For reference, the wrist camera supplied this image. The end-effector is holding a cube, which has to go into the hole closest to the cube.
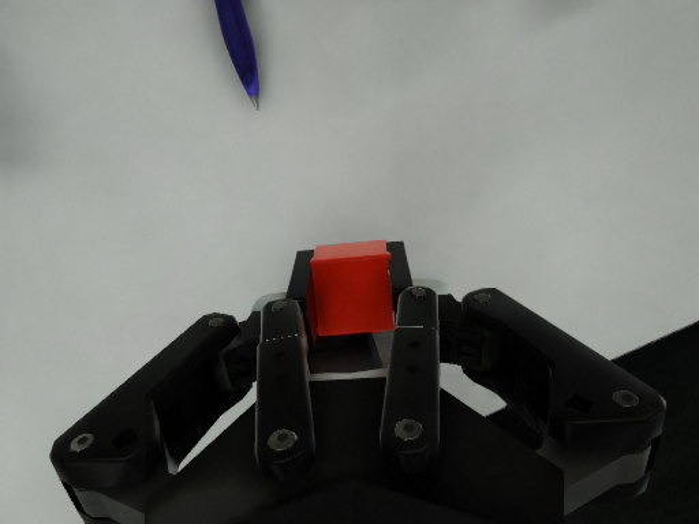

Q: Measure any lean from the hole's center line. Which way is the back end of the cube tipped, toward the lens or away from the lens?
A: Away from the lens
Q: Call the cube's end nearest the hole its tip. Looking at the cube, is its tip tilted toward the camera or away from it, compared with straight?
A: toward
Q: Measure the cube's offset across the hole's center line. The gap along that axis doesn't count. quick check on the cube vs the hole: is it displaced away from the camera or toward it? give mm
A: toward the camera, 7.6 mm
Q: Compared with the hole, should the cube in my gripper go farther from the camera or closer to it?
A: It should go farther from the camera.
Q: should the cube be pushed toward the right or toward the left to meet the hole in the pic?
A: toward the left
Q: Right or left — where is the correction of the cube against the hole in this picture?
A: Left
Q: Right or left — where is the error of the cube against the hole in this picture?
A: Right
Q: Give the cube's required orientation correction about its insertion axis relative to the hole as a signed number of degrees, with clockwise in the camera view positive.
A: -9.7°
